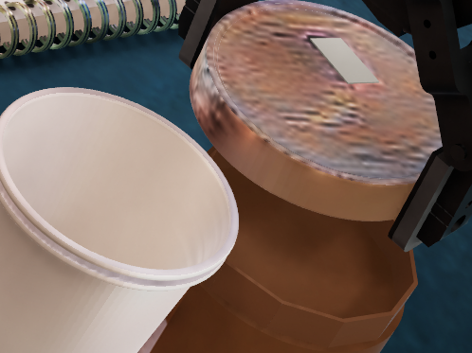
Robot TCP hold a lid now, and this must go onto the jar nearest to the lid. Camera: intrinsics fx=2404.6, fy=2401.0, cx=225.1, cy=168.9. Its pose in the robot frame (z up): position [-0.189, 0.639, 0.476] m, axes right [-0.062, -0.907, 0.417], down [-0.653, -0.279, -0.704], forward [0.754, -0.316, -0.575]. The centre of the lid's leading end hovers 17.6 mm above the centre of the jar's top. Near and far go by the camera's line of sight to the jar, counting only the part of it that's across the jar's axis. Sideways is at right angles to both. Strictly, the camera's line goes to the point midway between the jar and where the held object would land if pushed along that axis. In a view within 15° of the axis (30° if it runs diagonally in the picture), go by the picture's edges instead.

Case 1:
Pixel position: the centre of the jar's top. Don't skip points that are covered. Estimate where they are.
(304, 226)
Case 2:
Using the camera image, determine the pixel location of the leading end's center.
(319, 124)
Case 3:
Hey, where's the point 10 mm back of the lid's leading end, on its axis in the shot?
(331, 100)
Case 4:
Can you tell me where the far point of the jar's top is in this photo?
(341, 165)
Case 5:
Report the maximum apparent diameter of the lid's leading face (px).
277
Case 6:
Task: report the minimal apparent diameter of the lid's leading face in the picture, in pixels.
160
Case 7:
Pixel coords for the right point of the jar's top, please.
(414, 295)
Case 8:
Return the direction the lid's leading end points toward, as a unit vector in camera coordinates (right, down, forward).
[-0.33, 0.72, 0.61]
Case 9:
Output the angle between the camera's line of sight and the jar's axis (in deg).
55
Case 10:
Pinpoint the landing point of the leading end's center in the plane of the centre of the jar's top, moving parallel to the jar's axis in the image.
(294, 165)
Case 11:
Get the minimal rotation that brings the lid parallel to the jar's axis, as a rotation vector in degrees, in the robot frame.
[5, 0, 0]
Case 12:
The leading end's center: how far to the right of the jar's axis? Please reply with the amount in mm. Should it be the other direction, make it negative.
-12.3
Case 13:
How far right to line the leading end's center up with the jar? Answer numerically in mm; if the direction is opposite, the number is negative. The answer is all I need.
12.3
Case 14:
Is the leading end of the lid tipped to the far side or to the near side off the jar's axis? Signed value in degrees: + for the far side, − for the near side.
3
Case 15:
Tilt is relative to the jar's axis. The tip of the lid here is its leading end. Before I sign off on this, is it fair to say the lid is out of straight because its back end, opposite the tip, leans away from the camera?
No
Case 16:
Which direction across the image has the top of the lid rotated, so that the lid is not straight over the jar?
Left
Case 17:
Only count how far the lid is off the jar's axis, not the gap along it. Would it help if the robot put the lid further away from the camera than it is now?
No
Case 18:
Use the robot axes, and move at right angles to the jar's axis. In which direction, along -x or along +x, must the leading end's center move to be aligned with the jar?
-x
